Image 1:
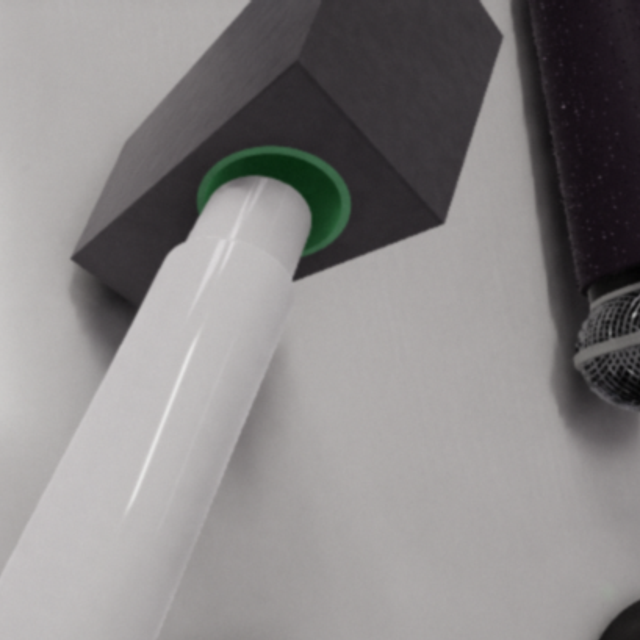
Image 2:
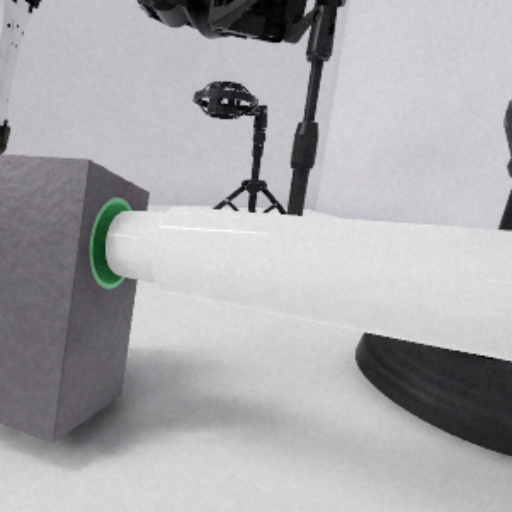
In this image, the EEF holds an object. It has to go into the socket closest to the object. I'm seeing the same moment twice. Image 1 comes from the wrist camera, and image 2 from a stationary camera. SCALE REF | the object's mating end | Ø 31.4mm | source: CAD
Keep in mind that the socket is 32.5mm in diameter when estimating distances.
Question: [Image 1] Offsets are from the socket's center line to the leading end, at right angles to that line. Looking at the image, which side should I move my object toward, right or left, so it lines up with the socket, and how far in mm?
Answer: Right, 1.7 mm
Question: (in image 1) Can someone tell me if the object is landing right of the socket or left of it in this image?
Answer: It's landing left of it.
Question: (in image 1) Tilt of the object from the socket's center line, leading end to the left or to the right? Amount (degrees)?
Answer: 3° right
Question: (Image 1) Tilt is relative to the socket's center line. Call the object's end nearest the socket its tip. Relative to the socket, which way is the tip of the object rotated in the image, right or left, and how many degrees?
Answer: Right, 3 degrees
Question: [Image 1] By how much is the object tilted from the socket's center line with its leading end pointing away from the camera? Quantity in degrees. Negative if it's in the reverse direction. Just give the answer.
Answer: 2
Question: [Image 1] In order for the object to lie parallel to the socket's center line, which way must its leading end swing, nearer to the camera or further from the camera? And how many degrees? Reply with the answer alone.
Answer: 2° nearer
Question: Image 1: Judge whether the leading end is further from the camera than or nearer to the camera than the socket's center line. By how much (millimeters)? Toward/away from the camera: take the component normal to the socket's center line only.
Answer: 1.9 mm nearer
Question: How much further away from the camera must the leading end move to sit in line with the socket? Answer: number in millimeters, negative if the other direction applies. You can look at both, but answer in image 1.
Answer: 1.9
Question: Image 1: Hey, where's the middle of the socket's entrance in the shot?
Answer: [268, 210]
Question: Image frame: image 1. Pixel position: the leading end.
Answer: [257, 217]
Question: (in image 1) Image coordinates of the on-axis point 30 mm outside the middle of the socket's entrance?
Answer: [227, 312]
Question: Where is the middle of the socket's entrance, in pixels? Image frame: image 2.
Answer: [115, 244]
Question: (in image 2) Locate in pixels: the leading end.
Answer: [122, 243]
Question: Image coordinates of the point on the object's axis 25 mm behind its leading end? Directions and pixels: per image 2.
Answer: [182, 251]
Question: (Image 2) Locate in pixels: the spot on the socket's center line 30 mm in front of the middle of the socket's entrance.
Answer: [187, 254]
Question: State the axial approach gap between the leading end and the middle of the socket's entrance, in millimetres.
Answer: 4.4
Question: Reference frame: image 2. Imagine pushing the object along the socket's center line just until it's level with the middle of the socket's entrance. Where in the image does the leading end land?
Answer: [112, 241]
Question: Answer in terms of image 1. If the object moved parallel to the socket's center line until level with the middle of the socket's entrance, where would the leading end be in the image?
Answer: [263, 202]
